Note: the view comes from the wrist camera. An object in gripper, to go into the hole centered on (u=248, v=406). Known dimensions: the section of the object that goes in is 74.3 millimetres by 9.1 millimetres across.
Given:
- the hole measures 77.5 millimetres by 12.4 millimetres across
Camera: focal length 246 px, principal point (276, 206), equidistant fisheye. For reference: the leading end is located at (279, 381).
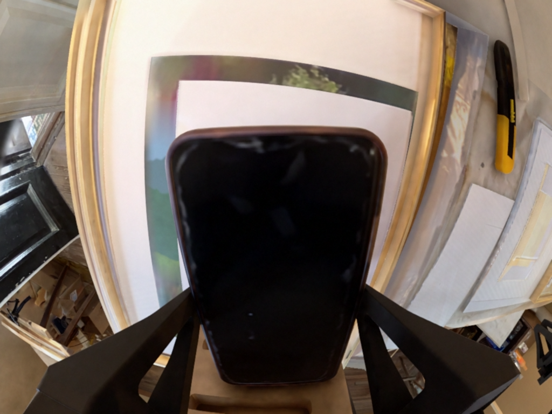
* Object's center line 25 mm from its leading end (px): (278, 363)
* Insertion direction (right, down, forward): [0.02, 0.92, 0.38]
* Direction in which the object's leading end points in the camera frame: [0.01, 0.92, 0.39]
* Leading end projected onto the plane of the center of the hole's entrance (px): (279, 381)
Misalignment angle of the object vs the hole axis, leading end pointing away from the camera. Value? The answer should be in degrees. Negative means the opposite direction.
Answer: 1
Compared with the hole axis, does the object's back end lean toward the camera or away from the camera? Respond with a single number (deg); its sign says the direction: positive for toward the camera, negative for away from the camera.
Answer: 1
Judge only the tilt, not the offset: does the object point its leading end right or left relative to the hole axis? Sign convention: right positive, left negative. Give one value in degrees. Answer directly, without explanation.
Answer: -1
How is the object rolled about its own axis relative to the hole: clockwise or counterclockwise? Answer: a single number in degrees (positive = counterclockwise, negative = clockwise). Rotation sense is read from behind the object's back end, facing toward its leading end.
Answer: 2
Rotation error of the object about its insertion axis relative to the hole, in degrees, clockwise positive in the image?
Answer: -2
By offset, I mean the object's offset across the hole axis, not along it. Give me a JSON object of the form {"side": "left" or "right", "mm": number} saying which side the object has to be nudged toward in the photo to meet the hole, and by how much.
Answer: {"side": "left", "mm": 22}
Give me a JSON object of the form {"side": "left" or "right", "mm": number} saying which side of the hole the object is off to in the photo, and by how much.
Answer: {"side": "right", "mm": 22}
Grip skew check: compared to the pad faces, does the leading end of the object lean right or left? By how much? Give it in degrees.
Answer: 0°
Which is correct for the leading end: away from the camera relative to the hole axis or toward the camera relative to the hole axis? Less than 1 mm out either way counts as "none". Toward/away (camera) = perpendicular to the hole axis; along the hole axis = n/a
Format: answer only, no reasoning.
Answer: Away
